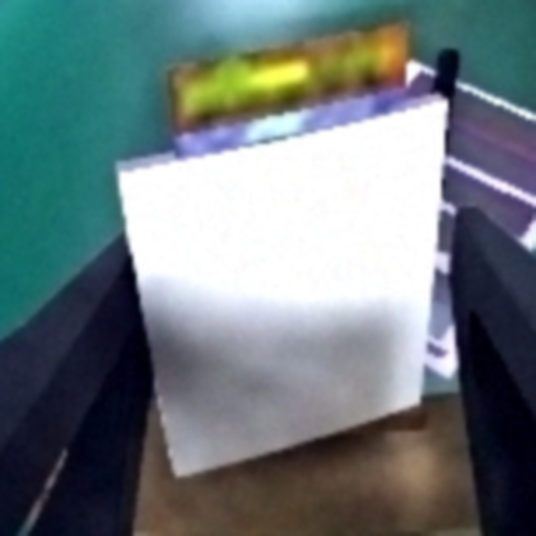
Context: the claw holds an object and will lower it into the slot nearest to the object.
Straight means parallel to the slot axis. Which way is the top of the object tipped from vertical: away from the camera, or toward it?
away
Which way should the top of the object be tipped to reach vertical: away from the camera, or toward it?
toward
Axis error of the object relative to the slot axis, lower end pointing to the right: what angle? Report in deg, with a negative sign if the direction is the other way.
1
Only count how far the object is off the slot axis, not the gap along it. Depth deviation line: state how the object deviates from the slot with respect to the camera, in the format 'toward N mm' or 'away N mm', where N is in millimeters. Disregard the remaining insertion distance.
toward 5.6 mm
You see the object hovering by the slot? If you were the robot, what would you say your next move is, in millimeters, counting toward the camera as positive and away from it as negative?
-5.6 mm
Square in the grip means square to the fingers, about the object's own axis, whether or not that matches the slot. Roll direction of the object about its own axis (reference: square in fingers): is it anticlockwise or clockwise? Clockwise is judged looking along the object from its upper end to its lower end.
anticlockwise
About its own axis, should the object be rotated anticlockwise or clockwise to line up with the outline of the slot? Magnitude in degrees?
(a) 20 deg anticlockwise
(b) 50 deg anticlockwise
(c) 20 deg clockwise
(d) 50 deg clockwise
c
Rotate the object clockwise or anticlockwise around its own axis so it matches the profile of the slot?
clockwise
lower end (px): (300, 438)
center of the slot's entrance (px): (305, 426)
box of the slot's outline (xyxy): [179, 411, 431, 434]
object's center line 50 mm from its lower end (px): (295, 216)
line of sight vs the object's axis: 37 deg
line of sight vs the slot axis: 22 deg
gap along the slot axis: 8.2 mm
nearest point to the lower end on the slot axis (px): (305, 409)
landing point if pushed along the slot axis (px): (299, 453)
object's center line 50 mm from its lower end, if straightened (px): (300, 293)
